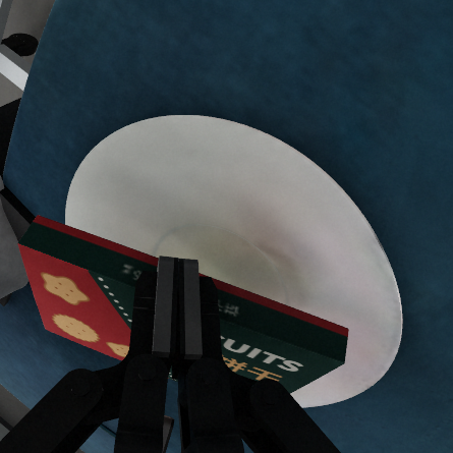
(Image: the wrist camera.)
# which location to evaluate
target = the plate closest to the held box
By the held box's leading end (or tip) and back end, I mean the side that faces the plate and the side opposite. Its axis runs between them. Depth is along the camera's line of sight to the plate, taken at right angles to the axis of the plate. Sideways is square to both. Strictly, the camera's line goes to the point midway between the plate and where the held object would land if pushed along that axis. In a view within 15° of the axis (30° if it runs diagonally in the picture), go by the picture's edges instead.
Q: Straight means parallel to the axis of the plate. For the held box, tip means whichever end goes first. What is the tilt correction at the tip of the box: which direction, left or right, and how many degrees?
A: Right, 13°
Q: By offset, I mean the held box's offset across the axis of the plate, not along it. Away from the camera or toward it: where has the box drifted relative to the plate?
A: Toward it
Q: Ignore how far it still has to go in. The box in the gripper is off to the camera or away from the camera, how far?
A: To the camera, 14 mm.
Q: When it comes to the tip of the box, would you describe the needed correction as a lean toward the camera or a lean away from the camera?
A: Away
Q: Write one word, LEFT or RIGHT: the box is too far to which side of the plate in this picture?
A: LEFT
